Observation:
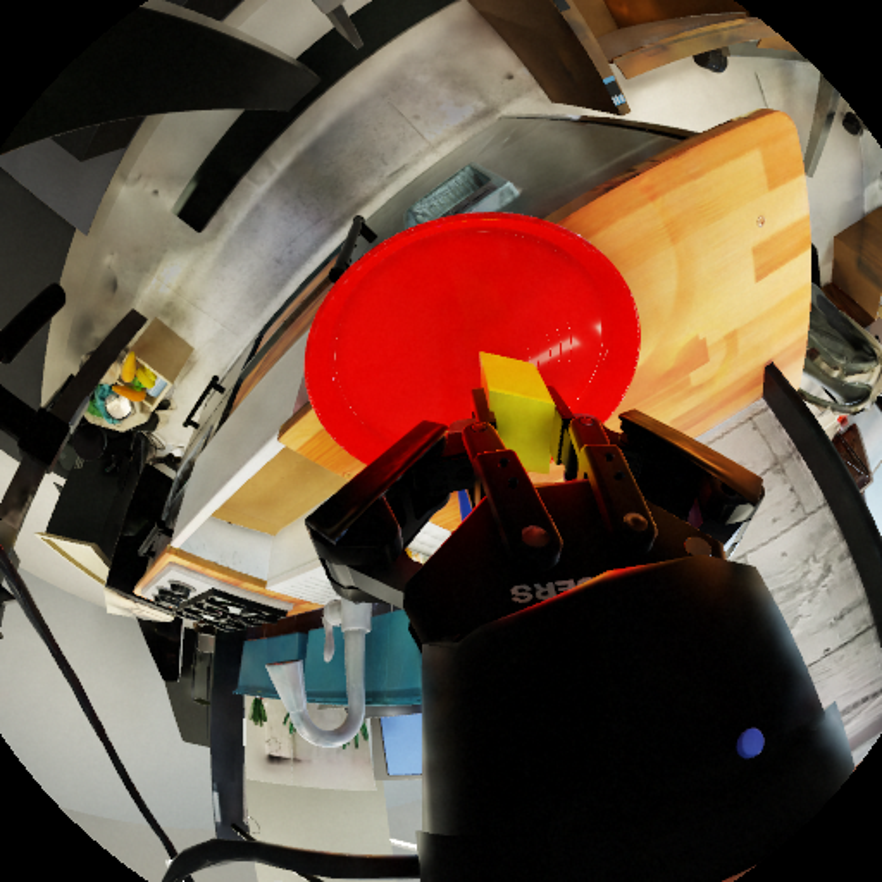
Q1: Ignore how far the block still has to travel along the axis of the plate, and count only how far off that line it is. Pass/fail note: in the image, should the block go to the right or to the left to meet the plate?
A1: To the left

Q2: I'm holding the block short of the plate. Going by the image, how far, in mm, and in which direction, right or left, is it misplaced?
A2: 12 mm, right

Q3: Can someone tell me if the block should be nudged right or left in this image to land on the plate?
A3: It should be nudged left.

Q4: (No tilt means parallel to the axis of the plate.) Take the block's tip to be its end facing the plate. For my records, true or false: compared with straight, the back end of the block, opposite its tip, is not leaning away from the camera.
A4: True

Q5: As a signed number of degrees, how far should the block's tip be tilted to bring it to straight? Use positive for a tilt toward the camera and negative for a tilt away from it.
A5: +14°
